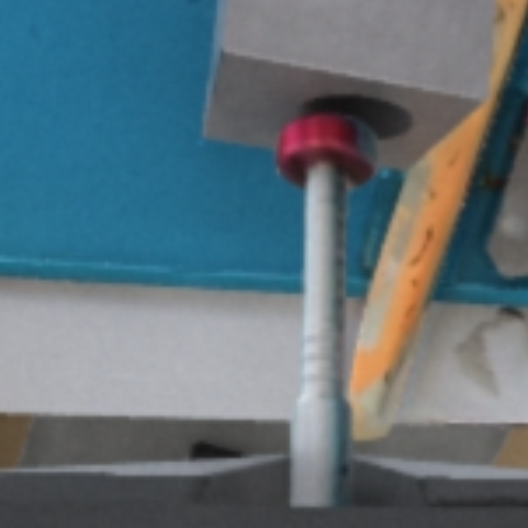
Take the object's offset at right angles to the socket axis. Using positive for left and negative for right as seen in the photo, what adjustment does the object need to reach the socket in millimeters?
-5.0 mm

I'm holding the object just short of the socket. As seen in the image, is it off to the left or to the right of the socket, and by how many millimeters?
To the left, 5.0 mm

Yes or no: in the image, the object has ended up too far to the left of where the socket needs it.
Yes

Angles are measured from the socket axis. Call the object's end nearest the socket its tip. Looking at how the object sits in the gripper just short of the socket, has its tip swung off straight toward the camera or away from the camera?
Its tip has swung 12° away from the camera.

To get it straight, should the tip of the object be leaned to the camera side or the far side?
Lean it 12° to the camera side.

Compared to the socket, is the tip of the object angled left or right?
Left.

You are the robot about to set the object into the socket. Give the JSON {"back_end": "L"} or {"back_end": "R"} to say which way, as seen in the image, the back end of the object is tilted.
{"back_end": "R"}

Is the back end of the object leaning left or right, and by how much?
Right, 4°
